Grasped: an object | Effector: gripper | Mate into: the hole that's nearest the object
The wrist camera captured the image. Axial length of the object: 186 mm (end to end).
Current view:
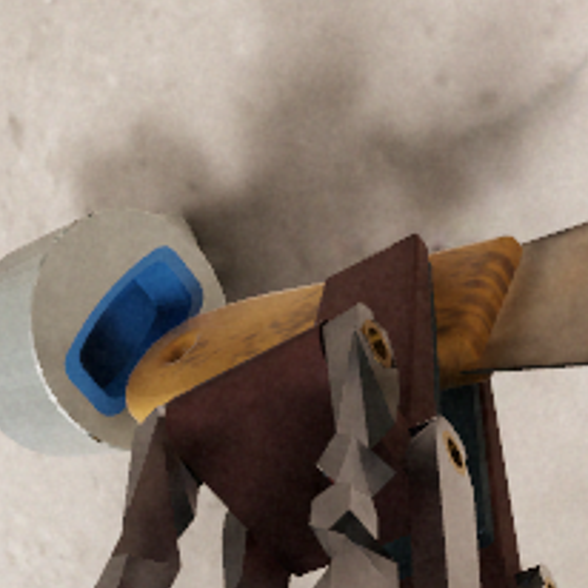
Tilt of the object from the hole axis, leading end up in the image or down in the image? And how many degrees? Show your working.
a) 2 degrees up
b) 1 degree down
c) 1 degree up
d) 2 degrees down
Leading end at x=156, y=383
50 mm back along its center line: x=302, y=349
If it were straight, that would be at x=296, y=360
The difference has a component of 9.4 px up in the image
At about 4.77 px/mm, that's 9.4 / 4.77 = 2.0 mm
Its rear end leans asin(2.0 / 50) = 2° that way, so its leading end points down in the image
=> d
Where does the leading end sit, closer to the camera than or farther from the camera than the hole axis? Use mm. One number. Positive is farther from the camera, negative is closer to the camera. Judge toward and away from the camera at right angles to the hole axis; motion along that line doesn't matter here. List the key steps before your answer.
Leading end at x=156, y=383, hole at x=138, y=327
Gap along the axis ≈ 6.9 mm
Pushed straight in, it lands at x=141, y=386
Its miss has a component of 9.1 px closer to the camera
Scale that way ≈ 3.16 px/mm
Offset = 9.1 / 3.16 = 2.9 mm
=> -2.9
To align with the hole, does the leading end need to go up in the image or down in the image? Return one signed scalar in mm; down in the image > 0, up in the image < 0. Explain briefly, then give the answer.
Leading end at x=156, y=383, hole at x=138, y=327
Gap along the axis ≈ 6.9 mm
Pushed straight in, it lands at x=141, y=386
Its miss has a component of 57.8 px down in the image
Scale that way ≈ 3.91 px/mm
Offset = 57.8 / 3.91 = 14.8 mm
=> -14.8
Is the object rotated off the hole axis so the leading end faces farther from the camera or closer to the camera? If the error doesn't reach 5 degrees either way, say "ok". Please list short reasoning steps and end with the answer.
If it were straight, the object would be seen about 36° from end-on
It's seen about 39° from end-on
Its rear end leans 39 - 36 = 3° farther from the camera, so its leading end points closer to the camera
=> ok
